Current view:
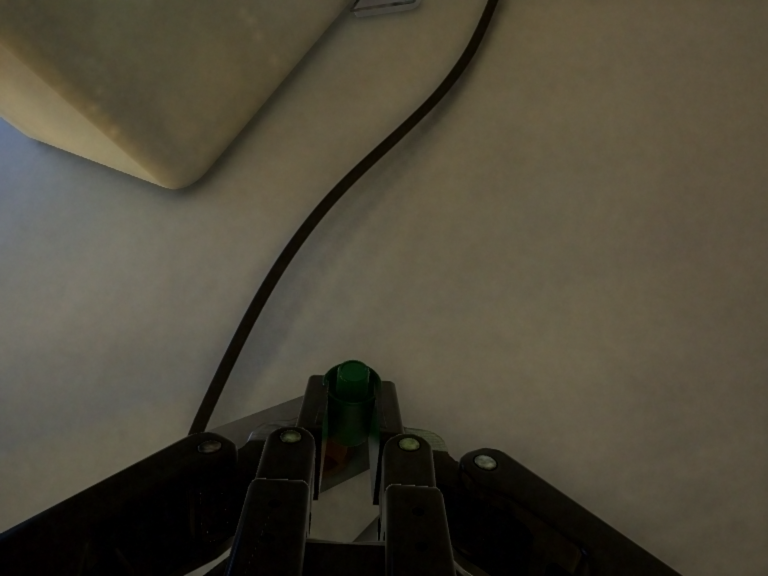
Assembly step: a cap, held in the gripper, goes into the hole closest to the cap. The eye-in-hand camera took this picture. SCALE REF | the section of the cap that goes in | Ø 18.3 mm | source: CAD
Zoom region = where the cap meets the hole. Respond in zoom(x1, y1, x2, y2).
zoom(260, 300, 490, 530)
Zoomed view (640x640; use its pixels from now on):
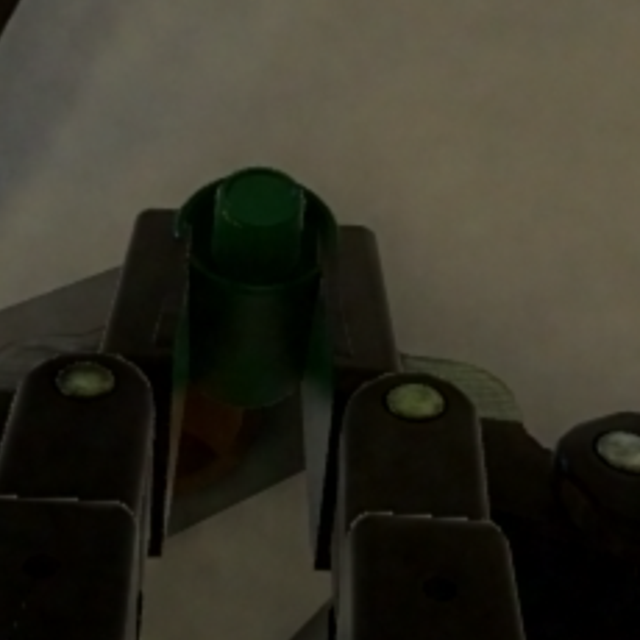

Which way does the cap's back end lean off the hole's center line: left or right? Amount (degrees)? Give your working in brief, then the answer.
Leading end at (245, 357)
20 mm back along its center line: (256, 242)
If it were straight, that would be at (257, 233)
The difference has a component of 1.1 px left
At about 8.7 px/mm, that's 1.1 / 8.7 = 0.1 mm
Its back end leans asin(0.1 / 20) = 0° that way
So: 0°

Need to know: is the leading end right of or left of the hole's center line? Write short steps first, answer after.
Leading end at (245, 357), hole at (146, 403)
Gap along the axis ≈ 3.0 mm
Pushed straight in, it lands at (243, 374)
Its miss has a component of 94.2 px right
Scale that way ≈ 8.25 px/mm
Offset = 94.2 / 8.25 = 11.4 mm
So: Right

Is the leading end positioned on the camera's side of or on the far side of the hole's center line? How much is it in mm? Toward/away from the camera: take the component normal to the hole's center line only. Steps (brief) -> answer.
Leading end at (245, 357), hole at (146, 403)
Gap along the axis ≈ 3.0 mm
Pushed straight in, it lands at (243, 374)
Its miss has a component of 34.4 px away from the camera
Scale that way ≈ 6.33 px/mm
Offset = 34.4 / 6.33 = 5.4 mm
So: Far side, 5.4 mm

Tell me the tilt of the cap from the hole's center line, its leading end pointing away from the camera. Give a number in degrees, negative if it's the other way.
+4

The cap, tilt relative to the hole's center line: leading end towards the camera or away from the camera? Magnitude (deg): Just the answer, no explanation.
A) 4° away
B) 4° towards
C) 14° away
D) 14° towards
A
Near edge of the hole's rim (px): (137, 483)
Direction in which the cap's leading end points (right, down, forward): [-0.10, 0.81, 0.57]
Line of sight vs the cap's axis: 39°
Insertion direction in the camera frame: [-0.11, 0.85, 0.51]
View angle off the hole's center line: 42°
